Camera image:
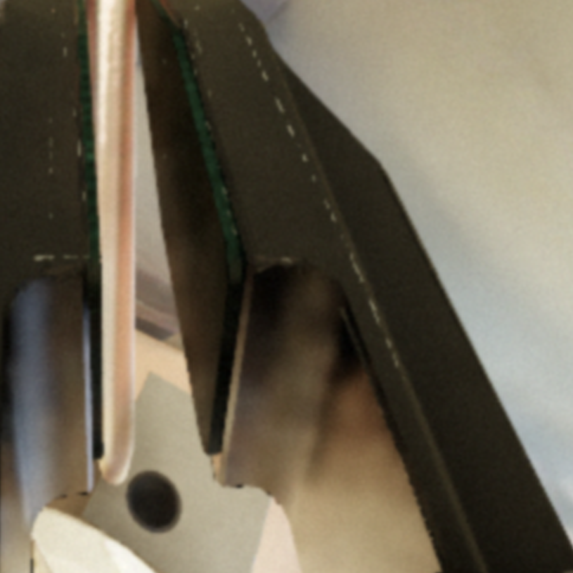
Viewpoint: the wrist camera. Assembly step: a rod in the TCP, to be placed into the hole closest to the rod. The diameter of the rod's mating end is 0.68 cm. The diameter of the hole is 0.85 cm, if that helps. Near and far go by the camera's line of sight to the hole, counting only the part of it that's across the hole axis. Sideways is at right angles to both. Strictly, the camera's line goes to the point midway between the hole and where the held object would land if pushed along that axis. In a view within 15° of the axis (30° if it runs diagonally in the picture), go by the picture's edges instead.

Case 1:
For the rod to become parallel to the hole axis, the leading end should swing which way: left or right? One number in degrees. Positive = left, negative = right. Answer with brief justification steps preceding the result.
Leading end at (114, 470)
50 mm back along its center line: (112, 272)
If it were straight, that would be at (176, 280)
The difference has a component of 62.7 px left
At about 6.62 px/mm, that's 62.7 / 6.62 = 9.5 mm
Its tail end leans asin(9.5 / 50) = 11° that way, so its leading end points right
Answer: 11

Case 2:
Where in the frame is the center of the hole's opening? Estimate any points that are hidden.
(154, 501)

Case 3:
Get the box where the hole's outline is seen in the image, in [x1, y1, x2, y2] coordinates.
[130, 475, 177, 527]

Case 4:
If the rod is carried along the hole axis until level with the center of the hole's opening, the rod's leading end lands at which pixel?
(112, 477)

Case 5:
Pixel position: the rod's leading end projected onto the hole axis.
(156, 493)
